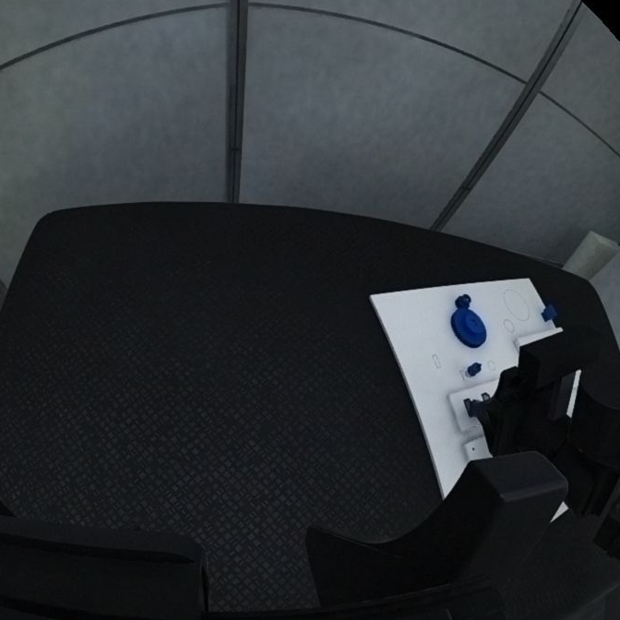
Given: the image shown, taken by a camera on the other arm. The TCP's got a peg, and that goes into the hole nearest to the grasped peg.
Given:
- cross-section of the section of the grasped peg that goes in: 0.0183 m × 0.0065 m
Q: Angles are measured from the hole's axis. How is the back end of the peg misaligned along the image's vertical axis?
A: Tilted down

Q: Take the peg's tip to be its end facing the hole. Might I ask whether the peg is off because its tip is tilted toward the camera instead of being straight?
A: No

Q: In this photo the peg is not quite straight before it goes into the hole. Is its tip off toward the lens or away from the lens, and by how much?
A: Away from the lens, 15°

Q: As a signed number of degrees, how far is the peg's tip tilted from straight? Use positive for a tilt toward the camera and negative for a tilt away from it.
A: -15°

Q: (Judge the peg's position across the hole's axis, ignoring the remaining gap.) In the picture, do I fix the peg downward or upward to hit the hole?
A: Fix it upward in the picture.

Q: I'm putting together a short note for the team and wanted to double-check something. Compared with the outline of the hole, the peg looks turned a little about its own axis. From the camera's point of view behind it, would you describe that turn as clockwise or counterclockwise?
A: Clockwise
